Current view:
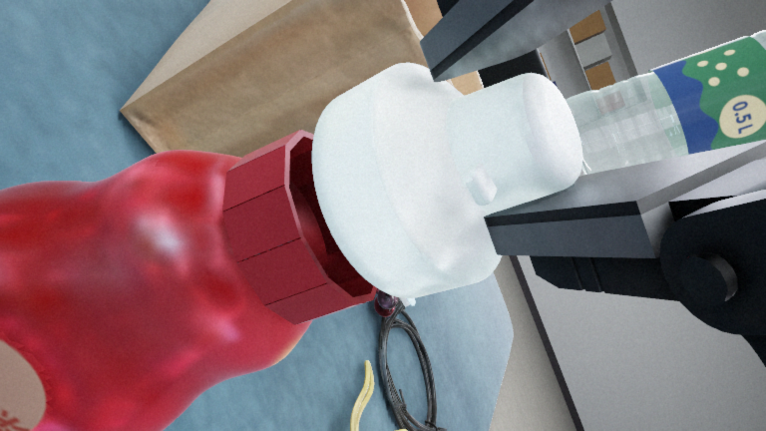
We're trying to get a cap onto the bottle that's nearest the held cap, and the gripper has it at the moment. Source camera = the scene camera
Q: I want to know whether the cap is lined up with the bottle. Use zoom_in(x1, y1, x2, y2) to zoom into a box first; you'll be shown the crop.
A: zoom_in(170, 0, 590, 420)
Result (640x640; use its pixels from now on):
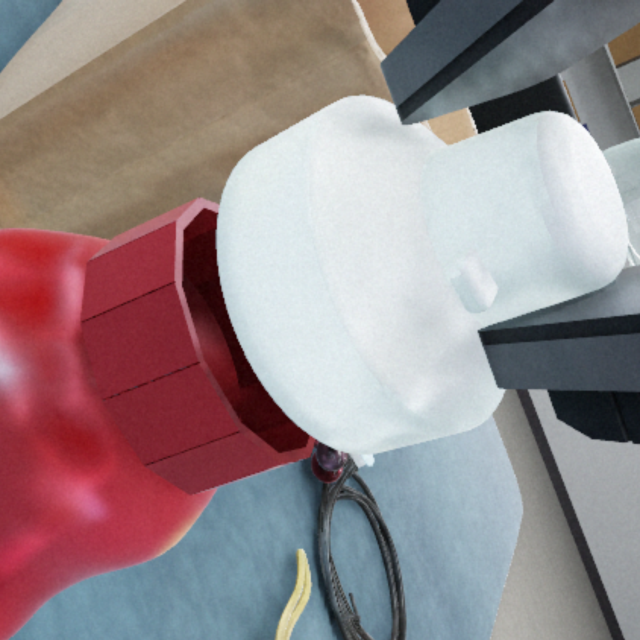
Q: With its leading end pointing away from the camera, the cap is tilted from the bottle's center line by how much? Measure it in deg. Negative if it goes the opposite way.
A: 16.4
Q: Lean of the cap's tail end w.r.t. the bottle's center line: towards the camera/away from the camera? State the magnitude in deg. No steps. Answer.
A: 16.4 degrees towards
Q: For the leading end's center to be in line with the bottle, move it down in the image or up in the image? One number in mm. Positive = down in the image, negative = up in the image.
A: 0.4
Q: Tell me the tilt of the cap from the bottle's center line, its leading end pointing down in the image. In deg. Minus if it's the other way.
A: 0.0
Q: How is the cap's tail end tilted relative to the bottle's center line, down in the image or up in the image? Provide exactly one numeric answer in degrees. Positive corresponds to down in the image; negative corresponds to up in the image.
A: 0.0
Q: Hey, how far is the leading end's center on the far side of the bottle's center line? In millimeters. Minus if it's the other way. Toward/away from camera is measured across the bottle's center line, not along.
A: 4.0
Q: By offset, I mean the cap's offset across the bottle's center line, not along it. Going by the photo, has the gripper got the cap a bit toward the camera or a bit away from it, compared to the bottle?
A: A bit away from the camera, 4.0 mm.
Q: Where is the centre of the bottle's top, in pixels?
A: (256, 328)
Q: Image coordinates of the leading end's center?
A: (333, 294)
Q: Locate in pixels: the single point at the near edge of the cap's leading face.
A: (232, 334)
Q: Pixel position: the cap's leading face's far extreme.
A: (406, 265)
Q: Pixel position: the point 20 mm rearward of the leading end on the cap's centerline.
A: (466, 241)
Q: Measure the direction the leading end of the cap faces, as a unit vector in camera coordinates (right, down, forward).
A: [-0.76, 0.28, 0.58]
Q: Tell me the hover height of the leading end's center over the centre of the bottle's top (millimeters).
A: 10.0
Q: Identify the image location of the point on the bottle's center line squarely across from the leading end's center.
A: (325, 301)
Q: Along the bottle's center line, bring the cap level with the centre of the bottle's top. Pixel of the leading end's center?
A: (266, 321)
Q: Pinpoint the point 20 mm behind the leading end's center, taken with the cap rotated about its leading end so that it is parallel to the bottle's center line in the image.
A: (478, 236)
